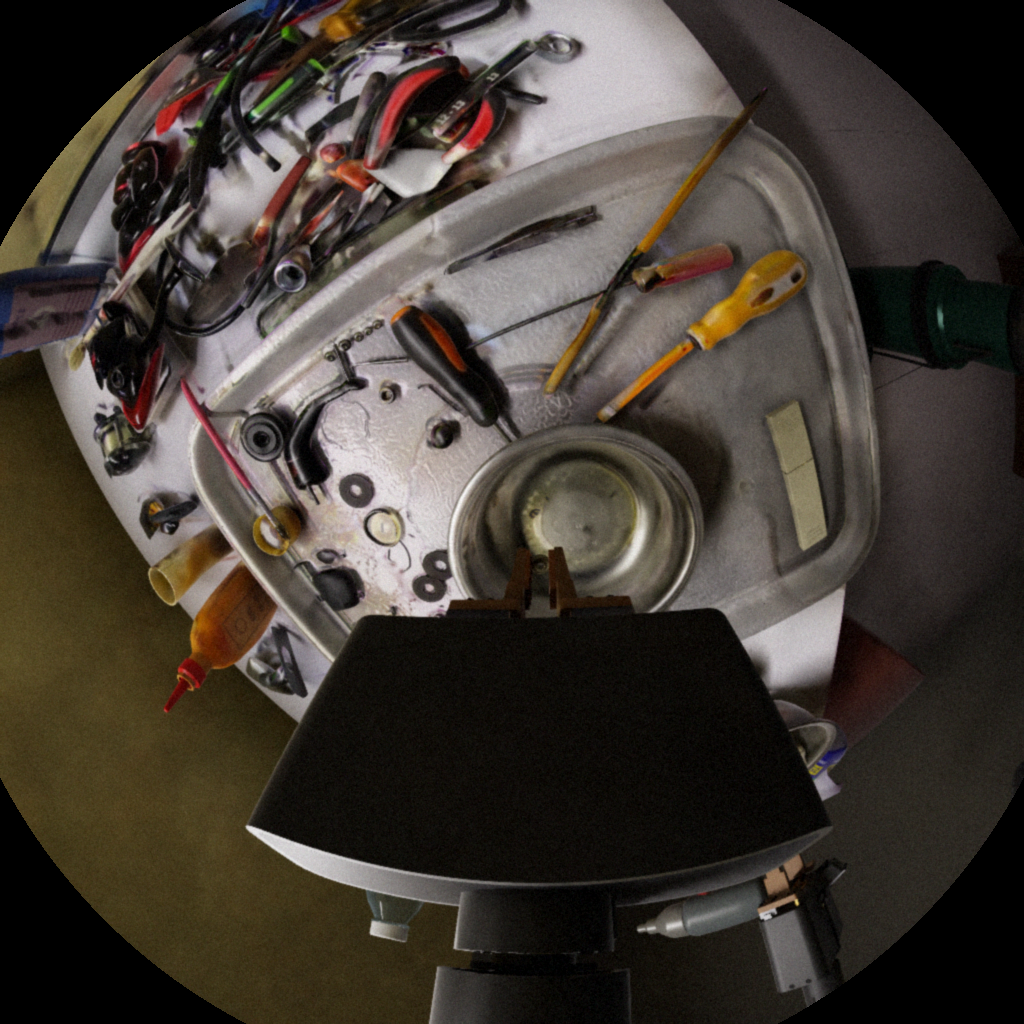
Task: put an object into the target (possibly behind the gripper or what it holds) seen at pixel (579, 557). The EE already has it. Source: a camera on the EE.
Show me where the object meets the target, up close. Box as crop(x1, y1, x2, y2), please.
crop(190, 260, 780, 850)
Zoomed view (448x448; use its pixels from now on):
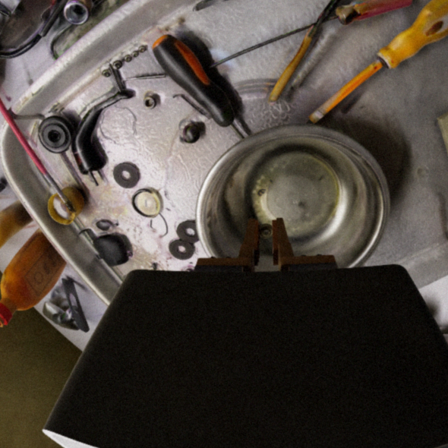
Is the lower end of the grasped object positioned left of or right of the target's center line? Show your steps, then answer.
Leading end at [266, 229], target at [296, 225]
Gap along the axis ≈ 3.0 mm
Pushed straight in, it lands at [266, 227]
Its miss has a component of 30.0 px left
Scale that way ≈ 1.43 px/mm
Offset = 30.0 / 1.43 = 21.0 mm
Answer: Left
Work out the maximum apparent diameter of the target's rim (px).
181 px
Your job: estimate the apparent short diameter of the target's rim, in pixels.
155 px
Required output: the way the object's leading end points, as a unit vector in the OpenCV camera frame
[0.06, -0.42, 0.90]
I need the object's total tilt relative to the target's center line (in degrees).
2°
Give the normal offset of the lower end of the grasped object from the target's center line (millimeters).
21.1 mm
